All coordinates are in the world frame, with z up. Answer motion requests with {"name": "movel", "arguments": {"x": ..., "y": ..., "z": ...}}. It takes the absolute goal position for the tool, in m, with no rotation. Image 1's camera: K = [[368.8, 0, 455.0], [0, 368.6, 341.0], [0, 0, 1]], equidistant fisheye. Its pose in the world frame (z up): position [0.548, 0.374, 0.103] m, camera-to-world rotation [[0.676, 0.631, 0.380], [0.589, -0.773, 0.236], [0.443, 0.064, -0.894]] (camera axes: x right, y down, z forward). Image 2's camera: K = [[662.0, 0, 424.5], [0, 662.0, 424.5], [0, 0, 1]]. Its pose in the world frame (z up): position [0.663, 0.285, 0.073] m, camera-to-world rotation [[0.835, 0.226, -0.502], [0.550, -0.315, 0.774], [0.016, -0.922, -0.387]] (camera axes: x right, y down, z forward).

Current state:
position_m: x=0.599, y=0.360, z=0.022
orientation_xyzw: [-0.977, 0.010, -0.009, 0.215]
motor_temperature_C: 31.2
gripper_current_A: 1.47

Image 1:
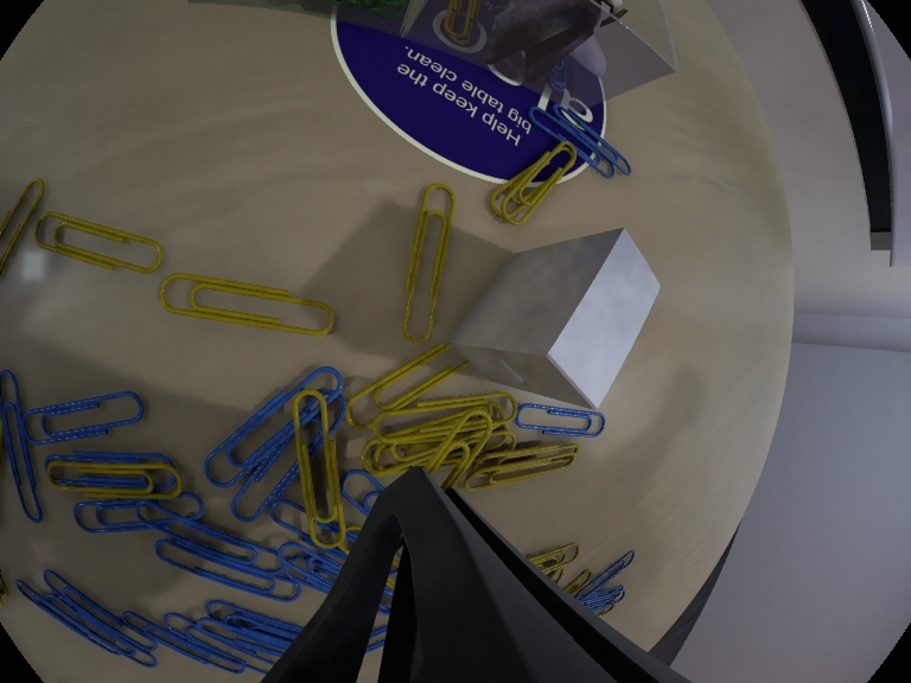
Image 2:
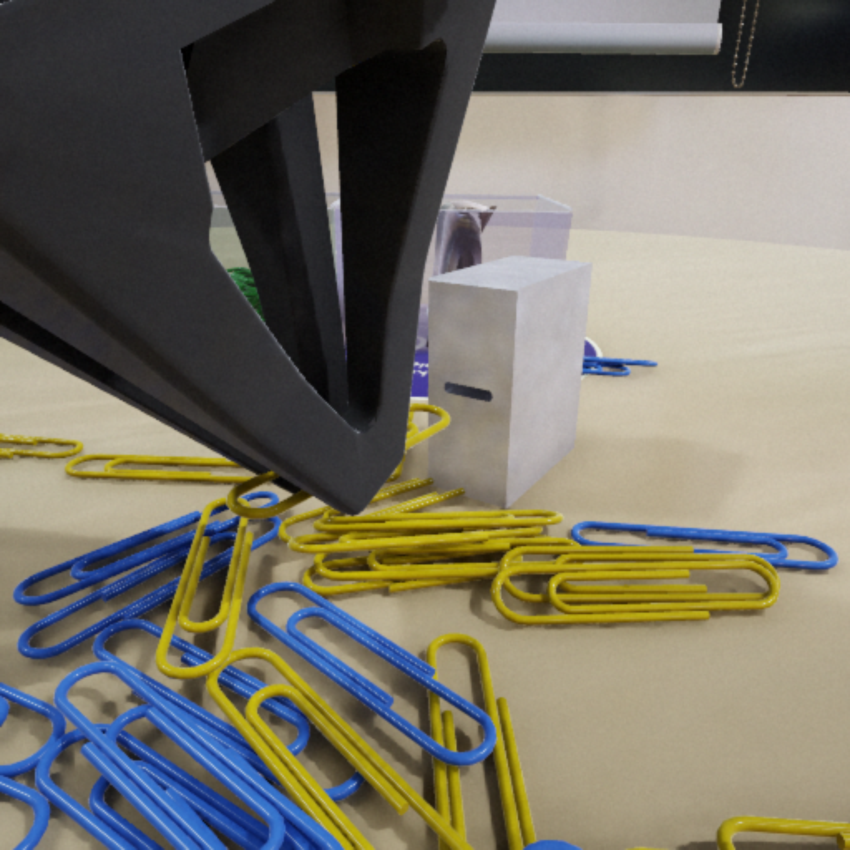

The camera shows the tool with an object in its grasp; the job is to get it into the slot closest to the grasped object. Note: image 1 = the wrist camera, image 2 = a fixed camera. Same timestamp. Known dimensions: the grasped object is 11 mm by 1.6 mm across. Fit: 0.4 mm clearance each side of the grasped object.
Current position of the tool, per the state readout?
x=0.599, y=0.360, z=0.022
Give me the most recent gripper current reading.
1.47 A
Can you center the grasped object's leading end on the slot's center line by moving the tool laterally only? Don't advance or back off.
{"name": "movel", "arguments": {"x": 0.599, "y": 0.360, "z": 0.022}}
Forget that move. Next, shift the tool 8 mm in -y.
{"name": "movel", "arguments": {"x": 0.599, "y": 0.352, "z": 0.022}}
